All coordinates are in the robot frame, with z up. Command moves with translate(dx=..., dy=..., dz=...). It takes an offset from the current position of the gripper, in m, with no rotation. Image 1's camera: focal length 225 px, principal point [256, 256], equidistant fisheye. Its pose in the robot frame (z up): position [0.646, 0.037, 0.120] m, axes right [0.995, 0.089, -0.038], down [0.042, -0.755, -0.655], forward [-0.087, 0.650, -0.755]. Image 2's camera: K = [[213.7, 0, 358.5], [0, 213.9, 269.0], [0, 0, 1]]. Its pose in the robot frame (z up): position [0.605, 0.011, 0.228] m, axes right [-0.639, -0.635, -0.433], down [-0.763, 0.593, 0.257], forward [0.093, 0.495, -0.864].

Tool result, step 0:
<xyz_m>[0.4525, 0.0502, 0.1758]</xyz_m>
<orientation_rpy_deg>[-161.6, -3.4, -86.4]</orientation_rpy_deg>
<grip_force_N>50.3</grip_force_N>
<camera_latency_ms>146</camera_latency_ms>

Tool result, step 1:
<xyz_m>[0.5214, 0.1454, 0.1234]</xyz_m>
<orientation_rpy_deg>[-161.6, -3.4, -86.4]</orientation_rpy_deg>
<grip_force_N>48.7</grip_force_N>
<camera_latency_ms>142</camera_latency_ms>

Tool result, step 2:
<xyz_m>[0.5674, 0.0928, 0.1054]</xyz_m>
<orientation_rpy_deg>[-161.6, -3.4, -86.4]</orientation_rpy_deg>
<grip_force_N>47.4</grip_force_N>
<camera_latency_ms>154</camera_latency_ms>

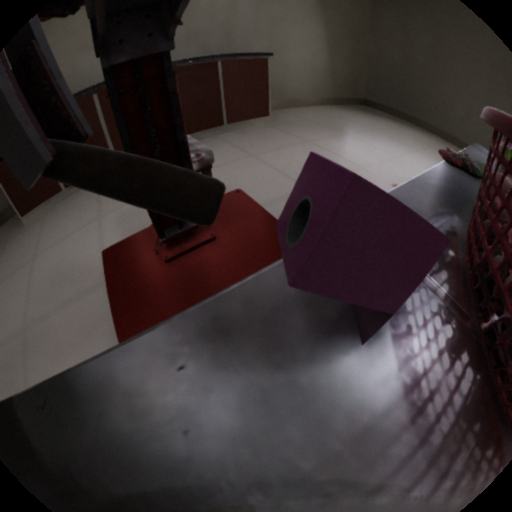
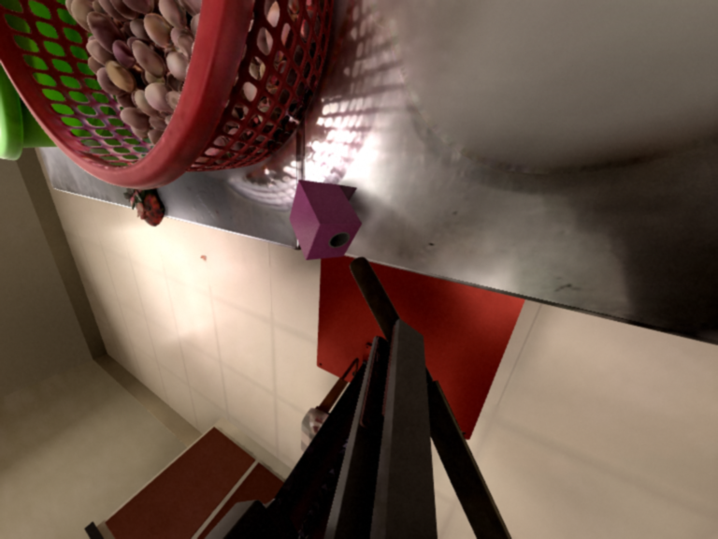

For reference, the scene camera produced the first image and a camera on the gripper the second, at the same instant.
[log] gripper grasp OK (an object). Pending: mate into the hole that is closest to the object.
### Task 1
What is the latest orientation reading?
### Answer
[-161.6, -3.4, -86.4]
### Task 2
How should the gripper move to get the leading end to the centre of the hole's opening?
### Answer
translate(dx=0.0259, dy=0.0053, dz=-0.0099)
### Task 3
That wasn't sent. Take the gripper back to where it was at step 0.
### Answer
translate(dx=-0.1149, dy=-0.0426, dz=0.0704)
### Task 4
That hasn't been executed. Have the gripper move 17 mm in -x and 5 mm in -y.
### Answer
translate(dx=-0.0170, dy=-0.0050, dz=0.0000)
